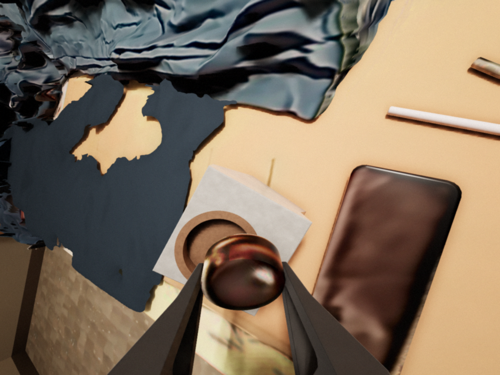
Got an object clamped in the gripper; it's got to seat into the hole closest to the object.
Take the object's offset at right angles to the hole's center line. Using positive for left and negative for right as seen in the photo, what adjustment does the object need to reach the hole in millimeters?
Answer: +19 mm
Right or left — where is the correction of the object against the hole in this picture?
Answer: Left
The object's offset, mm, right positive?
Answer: 19 mm
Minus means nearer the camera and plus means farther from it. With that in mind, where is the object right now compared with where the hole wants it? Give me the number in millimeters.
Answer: -2 mm
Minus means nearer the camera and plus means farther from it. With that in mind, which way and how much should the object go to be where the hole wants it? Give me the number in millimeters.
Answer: +2 mm
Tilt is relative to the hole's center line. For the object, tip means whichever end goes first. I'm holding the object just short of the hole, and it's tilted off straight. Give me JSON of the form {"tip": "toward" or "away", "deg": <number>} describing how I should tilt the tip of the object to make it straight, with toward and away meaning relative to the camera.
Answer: {"tip": "away", "deg": 21}
